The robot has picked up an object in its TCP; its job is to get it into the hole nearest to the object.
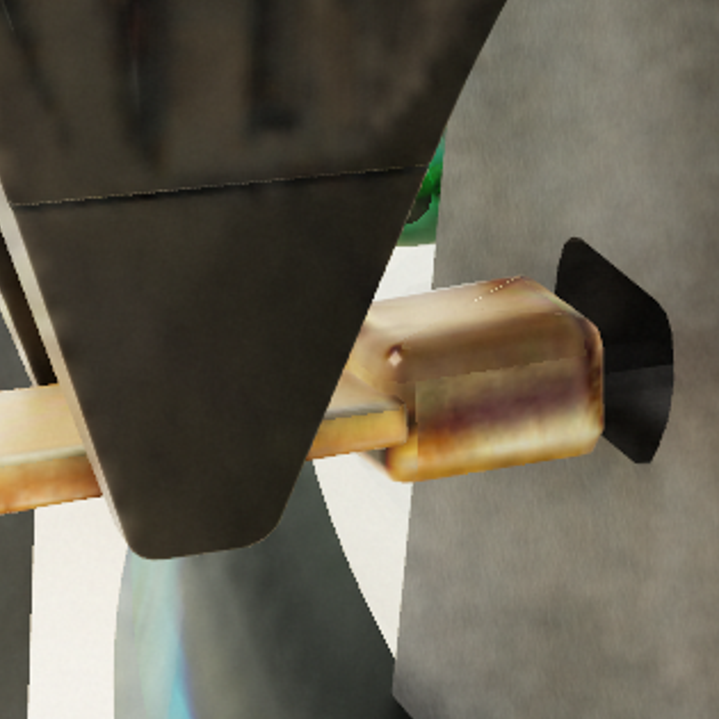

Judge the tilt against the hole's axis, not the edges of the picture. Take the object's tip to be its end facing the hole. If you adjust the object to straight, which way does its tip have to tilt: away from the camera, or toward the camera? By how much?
Away from the camera, 5 degrees
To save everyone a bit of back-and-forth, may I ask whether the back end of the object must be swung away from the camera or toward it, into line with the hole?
Toward
